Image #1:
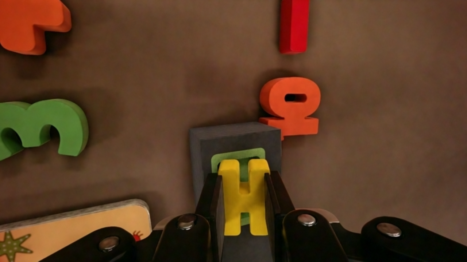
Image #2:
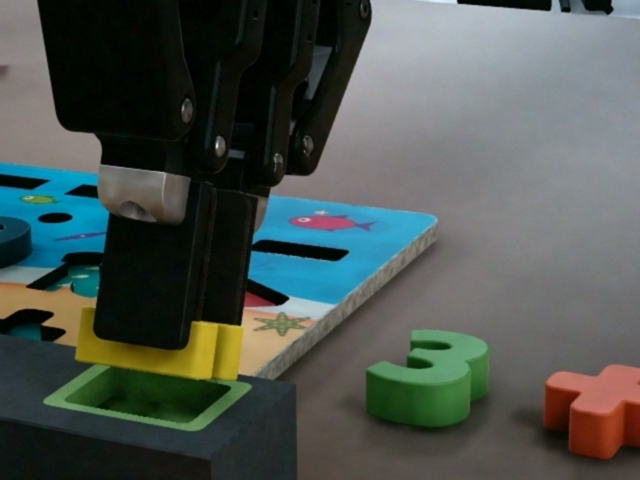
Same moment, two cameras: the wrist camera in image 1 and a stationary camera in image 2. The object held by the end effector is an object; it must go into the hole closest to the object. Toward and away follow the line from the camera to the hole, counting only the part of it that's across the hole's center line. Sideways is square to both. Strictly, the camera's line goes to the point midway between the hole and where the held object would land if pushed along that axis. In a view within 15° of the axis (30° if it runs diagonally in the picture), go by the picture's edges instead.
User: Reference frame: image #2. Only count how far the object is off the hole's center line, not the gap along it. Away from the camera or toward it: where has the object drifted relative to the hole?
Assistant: Toward it

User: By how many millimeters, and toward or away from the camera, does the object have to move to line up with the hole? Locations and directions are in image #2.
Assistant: 1 mm away from the camera.

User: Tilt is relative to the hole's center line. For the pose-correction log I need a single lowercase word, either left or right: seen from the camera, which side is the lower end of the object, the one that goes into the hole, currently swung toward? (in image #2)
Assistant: left

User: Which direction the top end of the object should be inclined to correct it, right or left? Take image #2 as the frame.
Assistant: It should be inclined to the left.

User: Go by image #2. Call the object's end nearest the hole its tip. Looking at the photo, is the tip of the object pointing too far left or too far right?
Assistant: It's pointing too far left.

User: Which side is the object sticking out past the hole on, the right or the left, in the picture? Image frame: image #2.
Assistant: right

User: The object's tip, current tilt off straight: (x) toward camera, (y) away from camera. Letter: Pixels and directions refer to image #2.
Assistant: x
